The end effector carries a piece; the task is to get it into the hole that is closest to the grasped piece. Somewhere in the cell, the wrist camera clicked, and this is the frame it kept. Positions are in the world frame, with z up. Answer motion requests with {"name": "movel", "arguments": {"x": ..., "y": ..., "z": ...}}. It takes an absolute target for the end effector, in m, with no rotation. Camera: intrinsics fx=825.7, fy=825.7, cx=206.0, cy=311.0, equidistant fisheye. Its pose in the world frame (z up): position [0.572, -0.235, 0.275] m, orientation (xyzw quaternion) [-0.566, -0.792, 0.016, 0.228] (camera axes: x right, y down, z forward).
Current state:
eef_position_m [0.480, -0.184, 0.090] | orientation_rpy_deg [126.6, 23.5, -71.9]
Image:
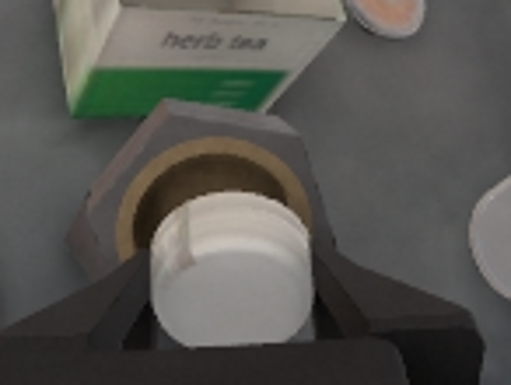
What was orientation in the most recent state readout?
[126.6, 23.5, -71.9]
